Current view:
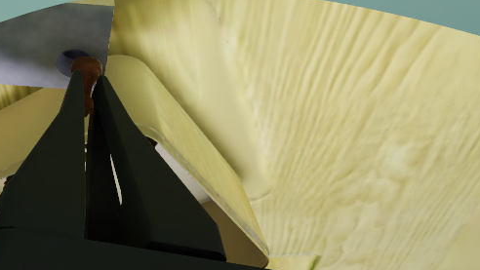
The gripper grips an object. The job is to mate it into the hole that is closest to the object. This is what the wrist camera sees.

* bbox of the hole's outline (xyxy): [55, 49, 93, 77]
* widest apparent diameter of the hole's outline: 38 px
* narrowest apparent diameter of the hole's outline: 28 px
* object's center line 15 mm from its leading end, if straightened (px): (86,88)
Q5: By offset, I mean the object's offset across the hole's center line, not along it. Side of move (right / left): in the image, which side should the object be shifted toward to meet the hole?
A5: Left
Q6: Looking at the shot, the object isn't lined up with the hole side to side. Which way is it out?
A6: Right
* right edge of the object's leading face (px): (102,66)
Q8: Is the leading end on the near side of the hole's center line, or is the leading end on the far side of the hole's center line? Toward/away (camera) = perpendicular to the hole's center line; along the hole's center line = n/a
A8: near side
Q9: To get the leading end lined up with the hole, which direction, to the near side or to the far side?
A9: far side
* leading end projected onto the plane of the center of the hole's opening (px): (86,58)
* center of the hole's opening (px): (74,64)
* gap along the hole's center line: 5.0 mm
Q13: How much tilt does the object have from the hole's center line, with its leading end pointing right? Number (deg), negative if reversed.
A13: 3
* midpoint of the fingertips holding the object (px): (86,81)
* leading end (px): (86,65)
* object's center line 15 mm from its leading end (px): (84,92)
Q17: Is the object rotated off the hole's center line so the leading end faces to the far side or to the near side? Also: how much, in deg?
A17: near side, 12°
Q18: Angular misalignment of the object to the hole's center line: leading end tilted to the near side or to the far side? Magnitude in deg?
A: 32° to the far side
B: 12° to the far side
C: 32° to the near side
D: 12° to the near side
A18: D
